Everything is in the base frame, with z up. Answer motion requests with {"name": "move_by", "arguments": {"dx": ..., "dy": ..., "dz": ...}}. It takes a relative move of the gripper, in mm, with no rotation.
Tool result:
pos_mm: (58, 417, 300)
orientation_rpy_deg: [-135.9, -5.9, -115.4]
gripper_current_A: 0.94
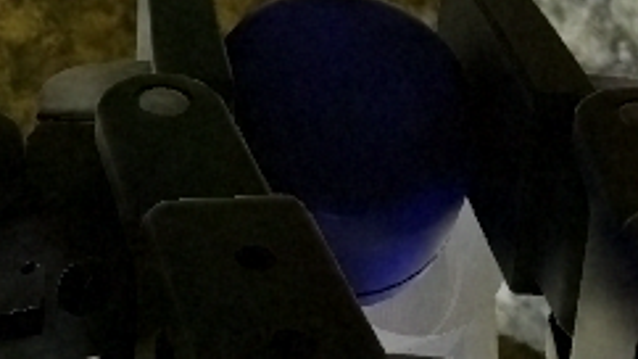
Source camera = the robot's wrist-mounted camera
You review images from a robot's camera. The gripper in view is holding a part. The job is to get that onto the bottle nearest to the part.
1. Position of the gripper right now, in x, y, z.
(58, 417, 300)
